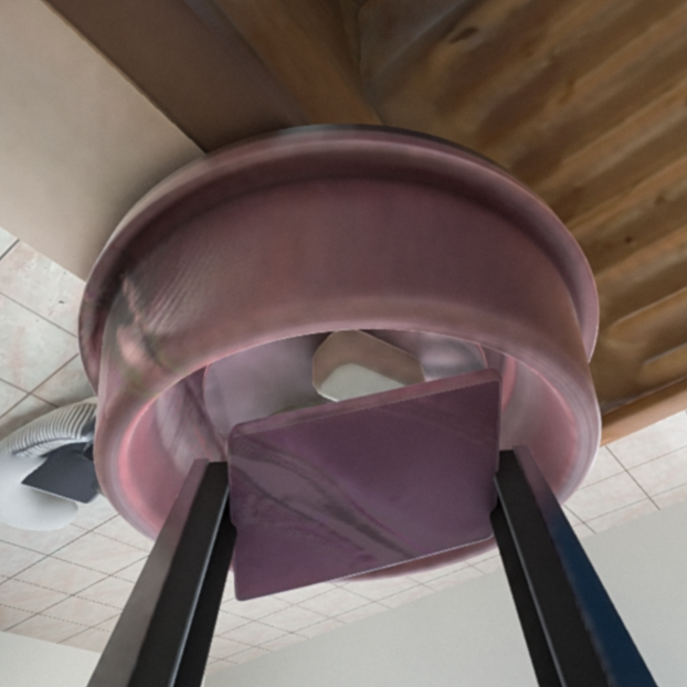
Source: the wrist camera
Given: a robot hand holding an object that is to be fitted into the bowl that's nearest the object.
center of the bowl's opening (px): (353, 488)
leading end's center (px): (355, 484)
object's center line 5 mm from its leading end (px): (356, 499)
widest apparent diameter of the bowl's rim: 451 px
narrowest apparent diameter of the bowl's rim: 247 px
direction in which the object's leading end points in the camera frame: [-0.01, -0.45, 0.89]
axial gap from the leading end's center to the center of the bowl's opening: 10.1 mm
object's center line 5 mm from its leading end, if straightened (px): (357, 501)
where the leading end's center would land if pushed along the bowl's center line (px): (353, 454)
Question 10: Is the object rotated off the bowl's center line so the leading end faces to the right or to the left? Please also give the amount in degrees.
3 degrees right
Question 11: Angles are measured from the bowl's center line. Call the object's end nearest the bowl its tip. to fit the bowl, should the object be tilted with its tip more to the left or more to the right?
left
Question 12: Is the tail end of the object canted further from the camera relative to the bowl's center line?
no
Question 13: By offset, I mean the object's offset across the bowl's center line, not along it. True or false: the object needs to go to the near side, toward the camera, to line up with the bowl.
False
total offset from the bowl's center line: 20.3 mm
